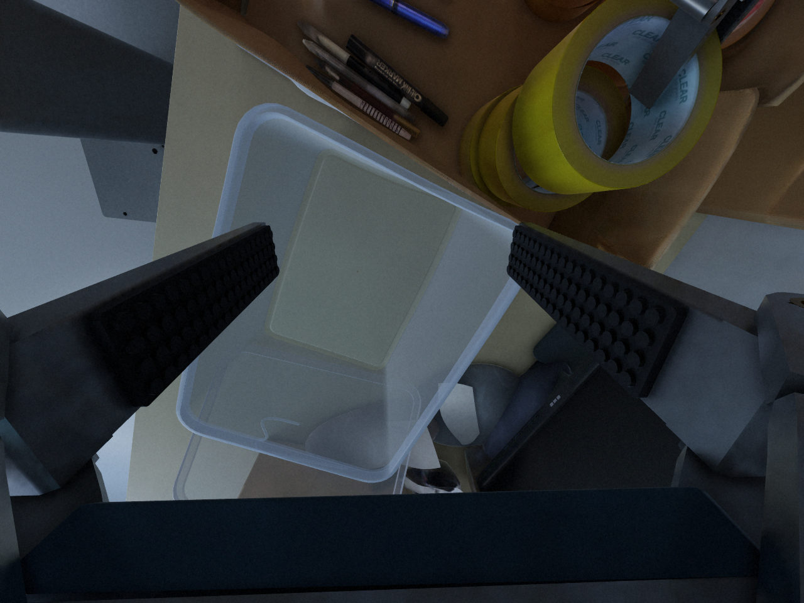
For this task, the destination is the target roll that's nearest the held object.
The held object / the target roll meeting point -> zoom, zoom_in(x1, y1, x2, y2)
zoom_in(424, 0, 804, 380)
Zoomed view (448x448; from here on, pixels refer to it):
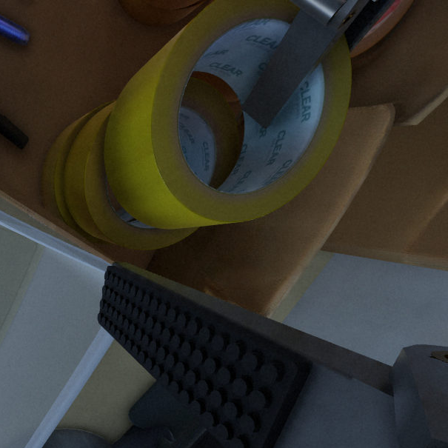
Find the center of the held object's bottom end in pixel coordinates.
(181, 144)
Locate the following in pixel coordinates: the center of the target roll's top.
(160, 171)
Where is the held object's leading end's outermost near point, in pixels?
(103, 156)
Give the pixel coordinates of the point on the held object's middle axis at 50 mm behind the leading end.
(236, 118)
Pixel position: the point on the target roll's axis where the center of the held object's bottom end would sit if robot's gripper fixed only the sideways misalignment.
(167, 170)
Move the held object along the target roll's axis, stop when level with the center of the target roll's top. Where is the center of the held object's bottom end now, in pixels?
(173, 145)
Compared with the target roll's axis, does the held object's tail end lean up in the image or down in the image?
Up
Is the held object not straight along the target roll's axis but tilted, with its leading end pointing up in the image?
No
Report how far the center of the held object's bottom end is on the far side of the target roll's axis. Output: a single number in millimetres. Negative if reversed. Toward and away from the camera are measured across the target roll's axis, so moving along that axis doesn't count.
9
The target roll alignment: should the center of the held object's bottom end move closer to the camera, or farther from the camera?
Closer
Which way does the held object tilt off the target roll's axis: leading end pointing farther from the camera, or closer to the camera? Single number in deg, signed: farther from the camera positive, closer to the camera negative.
-4
